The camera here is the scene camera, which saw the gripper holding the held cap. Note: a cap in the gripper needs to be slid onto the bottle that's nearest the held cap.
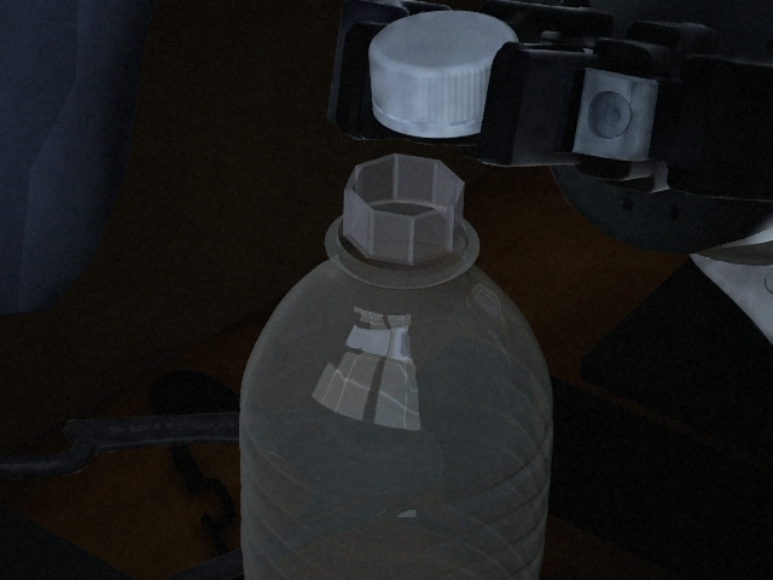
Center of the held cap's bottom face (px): (447, 105)
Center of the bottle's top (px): (404, 185)
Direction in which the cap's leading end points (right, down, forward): [0.07, 0.86, 0.50]

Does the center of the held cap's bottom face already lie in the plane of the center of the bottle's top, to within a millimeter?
No
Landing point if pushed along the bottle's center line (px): (444, 158)

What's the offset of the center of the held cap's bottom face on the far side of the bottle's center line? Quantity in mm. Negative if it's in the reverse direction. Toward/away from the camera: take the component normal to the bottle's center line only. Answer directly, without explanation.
10.2

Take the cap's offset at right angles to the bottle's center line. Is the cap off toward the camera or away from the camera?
away from the camera

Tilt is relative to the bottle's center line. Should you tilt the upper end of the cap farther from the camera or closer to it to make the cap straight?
closer

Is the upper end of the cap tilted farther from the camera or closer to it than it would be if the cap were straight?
farther

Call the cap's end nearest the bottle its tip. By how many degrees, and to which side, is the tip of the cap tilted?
6° to the right

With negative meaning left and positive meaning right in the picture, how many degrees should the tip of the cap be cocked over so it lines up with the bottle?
-6°
